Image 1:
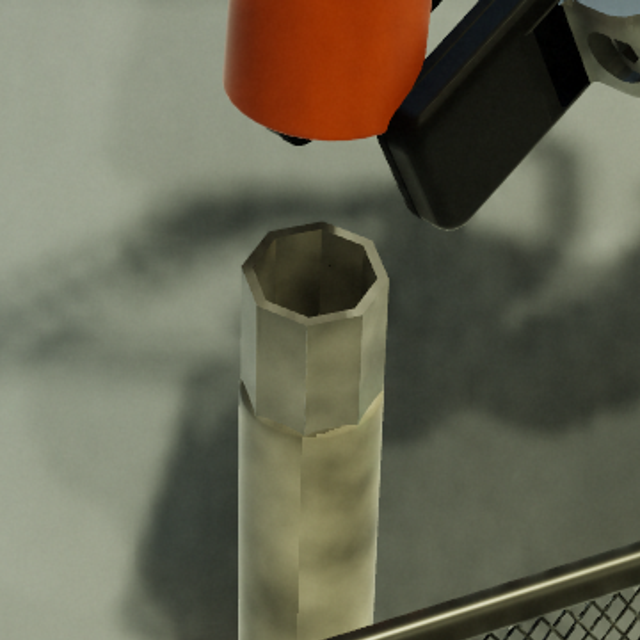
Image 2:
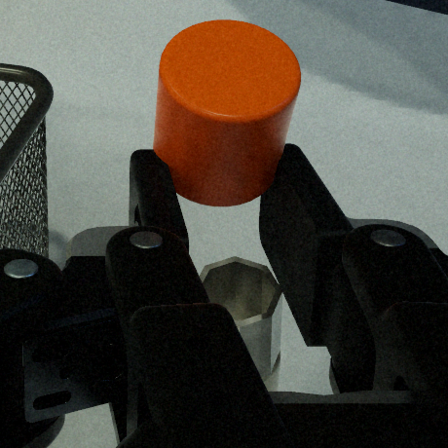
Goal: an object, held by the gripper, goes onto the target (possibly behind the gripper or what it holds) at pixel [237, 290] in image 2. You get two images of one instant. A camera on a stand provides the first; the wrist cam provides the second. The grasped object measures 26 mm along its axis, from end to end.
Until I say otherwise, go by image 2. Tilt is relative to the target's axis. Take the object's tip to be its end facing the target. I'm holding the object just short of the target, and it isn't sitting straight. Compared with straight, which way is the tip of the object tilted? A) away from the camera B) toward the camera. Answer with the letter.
A

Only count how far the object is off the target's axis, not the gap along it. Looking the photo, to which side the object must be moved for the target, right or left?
Right

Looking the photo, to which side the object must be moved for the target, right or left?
Right

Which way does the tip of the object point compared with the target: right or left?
Left

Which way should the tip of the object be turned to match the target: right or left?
Right

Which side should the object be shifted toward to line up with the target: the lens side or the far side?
the lens side

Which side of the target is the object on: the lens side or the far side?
the far side
